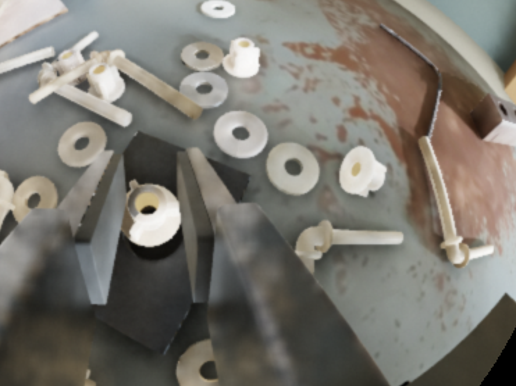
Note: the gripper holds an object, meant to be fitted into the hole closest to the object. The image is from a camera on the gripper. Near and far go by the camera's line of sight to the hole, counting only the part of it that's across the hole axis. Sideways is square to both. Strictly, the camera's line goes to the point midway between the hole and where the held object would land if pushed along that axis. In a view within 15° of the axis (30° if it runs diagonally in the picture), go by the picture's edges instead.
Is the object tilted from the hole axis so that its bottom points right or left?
left

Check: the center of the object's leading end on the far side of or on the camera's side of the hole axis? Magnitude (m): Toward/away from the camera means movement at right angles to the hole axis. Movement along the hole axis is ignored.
far side, 0.0042 m

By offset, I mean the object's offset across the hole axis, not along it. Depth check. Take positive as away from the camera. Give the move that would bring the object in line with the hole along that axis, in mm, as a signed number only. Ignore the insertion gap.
-4.2

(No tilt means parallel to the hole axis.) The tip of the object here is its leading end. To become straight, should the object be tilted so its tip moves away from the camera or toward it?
It should be tilted so its tip moves toward the camera.

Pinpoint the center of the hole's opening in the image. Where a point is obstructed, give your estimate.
[152, 229]

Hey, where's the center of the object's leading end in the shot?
[149, 215]

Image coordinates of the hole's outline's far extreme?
[137, 204]

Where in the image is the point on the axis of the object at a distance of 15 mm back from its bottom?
[147, 205]

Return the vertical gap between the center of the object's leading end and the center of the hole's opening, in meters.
0.0041 m

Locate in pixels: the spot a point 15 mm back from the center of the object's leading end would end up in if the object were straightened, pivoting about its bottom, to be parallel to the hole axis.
[142, 202]

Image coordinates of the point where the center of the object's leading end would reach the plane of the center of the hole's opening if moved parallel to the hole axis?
[151, 218]

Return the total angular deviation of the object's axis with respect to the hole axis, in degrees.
8°
